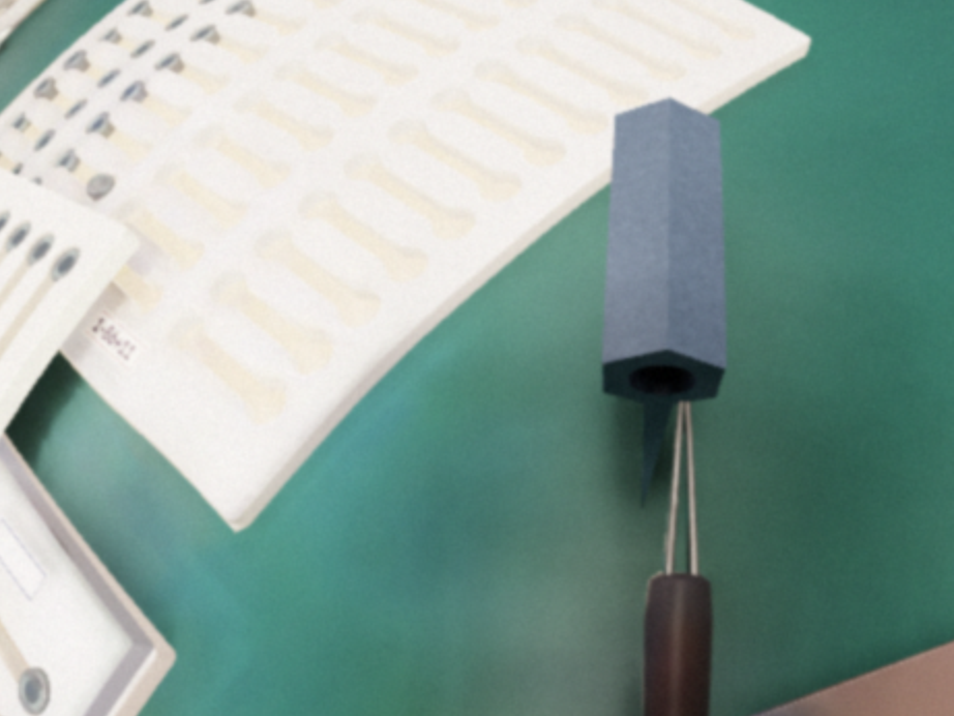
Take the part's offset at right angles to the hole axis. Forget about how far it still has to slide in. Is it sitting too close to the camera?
Yes
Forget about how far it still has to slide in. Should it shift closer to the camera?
No
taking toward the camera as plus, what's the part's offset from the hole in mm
+5.3 mm
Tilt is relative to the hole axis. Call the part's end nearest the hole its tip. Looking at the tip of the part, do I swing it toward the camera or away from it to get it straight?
Away
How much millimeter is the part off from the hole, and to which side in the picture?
2.9 mm to the right
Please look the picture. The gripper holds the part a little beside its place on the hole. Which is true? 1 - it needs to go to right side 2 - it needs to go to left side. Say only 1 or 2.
2
